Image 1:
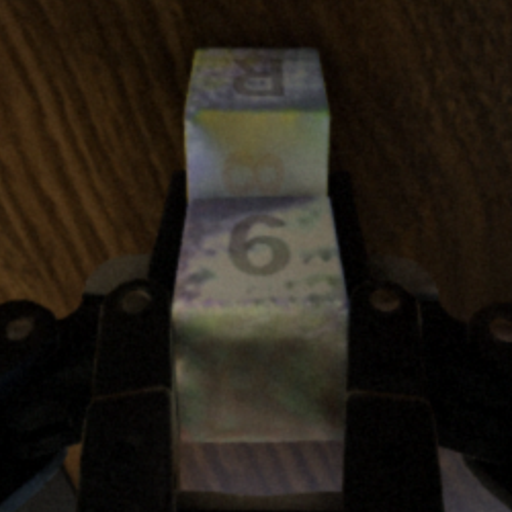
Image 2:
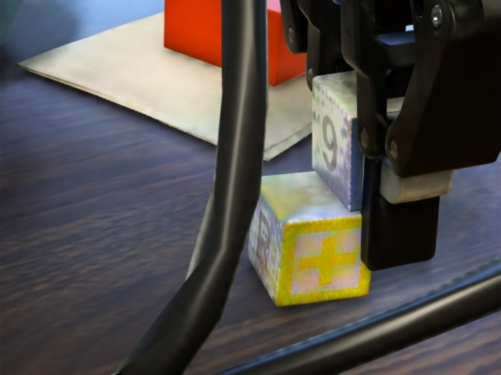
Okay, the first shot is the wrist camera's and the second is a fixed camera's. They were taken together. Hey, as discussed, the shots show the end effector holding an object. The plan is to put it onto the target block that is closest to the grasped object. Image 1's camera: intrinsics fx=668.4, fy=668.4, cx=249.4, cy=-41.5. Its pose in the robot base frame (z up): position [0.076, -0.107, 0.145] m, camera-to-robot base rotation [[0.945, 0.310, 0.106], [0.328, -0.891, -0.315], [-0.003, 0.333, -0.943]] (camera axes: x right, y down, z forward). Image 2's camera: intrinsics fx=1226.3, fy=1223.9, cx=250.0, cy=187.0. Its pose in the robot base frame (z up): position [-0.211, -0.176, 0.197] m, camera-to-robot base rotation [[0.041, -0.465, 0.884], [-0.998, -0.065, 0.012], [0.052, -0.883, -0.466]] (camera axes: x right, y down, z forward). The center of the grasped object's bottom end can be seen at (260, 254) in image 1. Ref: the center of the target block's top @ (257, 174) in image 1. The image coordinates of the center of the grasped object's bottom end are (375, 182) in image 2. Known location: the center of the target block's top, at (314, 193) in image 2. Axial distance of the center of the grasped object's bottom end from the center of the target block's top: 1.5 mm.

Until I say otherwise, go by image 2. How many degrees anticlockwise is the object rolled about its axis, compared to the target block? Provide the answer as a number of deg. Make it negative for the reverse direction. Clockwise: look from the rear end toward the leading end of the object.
1

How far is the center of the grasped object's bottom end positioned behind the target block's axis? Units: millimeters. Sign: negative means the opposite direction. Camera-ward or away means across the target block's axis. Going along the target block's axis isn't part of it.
8

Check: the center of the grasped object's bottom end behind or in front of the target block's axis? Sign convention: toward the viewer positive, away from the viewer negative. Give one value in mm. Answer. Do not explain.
-8

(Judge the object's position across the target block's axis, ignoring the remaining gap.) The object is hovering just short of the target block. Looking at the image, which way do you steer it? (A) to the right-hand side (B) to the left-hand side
B
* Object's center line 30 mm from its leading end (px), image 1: (261, 375)
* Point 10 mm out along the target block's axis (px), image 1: (257, 207)
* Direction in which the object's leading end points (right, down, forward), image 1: [0.01, -0.27, 0.96]
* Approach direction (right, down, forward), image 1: [0.00, -0.33, 0.94]
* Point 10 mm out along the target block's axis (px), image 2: (317, 163)
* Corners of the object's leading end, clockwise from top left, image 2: (311, 168), (401, 152), (443, 197), (347, 214)
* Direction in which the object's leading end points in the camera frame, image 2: [0.01, 0.87, 0.49]
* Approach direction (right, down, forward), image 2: [-0.05, 0.88, 0.47]
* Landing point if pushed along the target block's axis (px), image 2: (375, 186)
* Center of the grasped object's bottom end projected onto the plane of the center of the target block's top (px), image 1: (260, 249)
